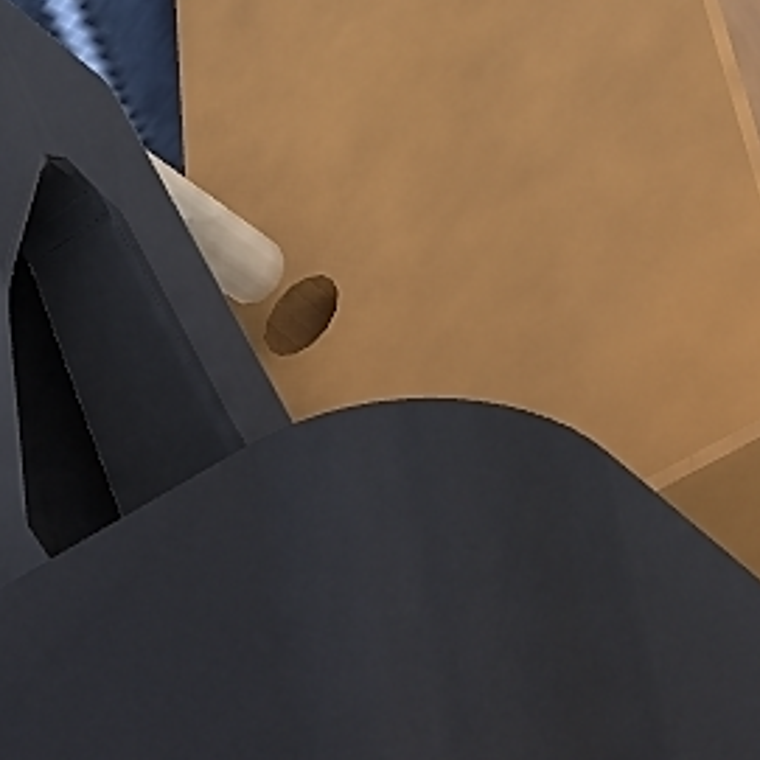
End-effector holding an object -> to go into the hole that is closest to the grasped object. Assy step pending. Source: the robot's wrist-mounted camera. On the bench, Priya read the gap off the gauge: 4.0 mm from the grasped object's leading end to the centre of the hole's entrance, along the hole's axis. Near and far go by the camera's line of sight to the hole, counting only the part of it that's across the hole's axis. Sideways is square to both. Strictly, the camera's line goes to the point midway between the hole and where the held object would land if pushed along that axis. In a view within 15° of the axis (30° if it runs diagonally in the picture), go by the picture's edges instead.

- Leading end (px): [262, 277]
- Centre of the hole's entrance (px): [301, 315]
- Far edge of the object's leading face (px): [245, 262]
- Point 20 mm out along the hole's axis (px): [89, 141]
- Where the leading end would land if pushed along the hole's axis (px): [303, 310]
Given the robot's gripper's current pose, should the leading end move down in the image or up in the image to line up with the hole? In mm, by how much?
0 mm
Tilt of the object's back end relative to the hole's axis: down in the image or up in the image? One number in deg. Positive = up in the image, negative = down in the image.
-3
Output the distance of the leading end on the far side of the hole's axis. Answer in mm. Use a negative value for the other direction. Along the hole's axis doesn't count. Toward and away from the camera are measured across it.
0
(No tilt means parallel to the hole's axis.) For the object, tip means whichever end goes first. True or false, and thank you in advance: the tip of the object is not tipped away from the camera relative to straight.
False
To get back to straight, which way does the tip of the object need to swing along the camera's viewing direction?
Toward the camera
